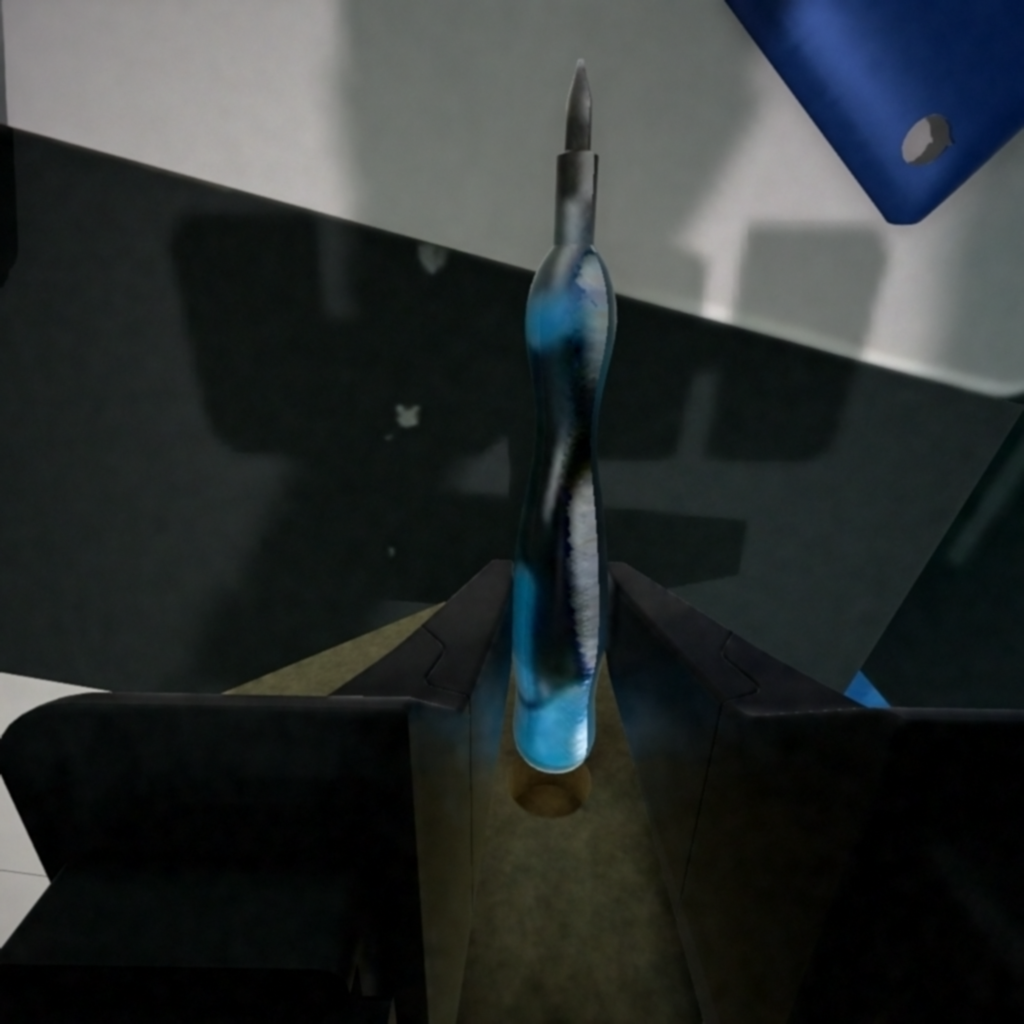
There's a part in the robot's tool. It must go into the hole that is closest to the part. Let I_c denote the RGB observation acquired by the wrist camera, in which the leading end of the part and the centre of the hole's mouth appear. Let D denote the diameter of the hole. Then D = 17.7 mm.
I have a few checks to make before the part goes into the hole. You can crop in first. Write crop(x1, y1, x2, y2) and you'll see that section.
crop(410, 550, 810, 950)
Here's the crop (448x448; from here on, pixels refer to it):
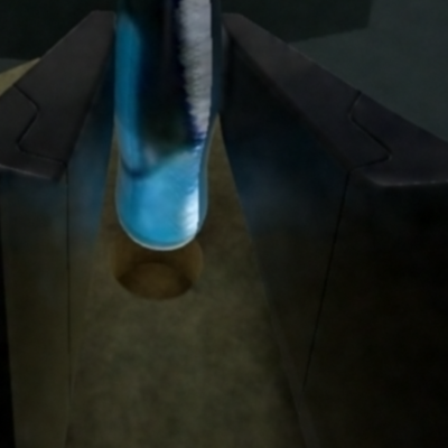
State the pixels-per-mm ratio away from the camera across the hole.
4.6
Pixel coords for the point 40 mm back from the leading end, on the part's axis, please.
(168, 39)
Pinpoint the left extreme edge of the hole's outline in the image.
(108, 253)
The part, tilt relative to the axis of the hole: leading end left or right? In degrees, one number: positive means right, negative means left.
-1
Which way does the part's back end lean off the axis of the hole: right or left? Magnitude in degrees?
right, 1 deg
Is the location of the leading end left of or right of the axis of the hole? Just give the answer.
right
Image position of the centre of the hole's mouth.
(155, 256)
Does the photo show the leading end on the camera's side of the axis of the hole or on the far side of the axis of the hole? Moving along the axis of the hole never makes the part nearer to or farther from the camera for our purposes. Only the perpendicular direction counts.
far side
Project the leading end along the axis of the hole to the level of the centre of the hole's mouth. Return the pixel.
(159, 239)
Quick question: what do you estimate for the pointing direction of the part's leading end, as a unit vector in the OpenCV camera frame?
[-0.01, 0.93, 0.36]
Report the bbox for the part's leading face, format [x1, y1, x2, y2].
[122, 198, 197, 255]
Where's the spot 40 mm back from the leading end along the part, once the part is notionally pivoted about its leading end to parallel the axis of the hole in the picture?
(164, 48)
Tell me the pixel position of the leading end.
(159, 225)
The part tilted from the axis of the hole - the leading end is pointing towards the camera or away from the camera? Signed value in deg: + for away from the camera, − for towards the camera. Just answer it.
-4
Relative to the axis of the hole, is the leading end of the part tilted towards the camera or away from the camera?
towards
